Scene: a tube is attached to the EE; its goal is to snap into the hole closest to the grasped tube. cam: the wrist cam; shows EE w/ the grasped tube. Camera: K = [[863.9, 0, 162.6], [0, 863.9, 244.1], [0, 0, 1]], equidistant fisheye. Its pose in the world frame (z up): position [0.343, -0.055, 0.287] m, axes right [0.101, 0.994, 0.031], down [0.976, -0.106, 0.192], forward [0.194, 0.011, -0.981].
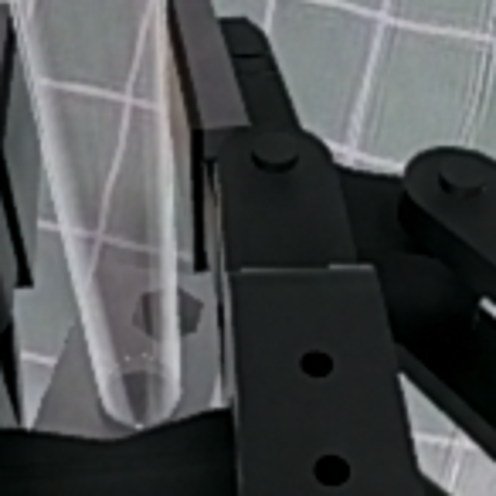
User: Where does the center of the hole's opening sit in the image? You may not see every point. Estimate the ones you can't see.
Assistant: (138, 404)
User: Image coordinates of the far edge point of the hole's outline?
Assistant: (133, 371)
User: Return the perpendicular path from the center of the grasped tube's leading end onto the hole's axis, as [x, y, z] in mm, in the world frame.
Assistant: [0.7, -1.1, 1.0]
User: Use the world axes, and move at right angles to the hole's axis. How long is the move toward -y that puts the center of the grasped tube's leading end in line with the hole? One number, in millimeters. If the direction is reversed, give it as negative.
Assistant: 1
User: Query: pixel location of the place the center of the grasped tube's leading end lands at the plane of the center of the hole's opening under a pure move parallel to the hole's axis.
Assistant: (142, 400)
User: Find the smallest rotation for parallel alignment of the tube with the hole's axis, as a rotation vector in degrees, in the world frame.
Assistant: [1, -12, 1]
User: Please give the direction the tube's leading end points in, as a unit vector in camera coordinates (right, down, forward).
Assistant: [0.03, 0.54, 0.84]
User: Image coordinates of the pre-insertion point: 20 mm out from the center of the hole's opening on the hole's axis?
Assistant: (130, 355)
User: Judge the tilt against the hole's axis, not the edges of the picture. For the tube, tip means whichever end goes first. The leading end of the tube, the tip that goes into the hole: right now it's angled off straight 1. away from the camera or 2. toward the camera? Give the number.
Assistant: 1
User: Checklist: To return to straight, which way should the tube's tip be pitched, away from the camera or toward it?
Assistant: The tip should be pitched 13° toward the camera.
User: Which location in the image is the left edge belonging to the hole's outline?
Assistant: (97, 410)
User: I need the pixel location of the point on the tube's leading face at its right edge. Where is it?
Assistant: (180, 384)
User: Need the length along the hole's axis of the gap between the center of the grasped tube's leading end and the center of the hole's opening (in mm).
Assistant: 4 mm
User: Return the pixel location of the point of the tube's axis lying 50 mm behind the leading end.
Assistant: (126, 291)
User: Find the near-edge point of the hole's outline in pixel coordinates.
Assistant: (143, 438)
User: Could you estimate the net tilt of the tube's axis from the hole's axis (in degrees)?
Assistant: 13°
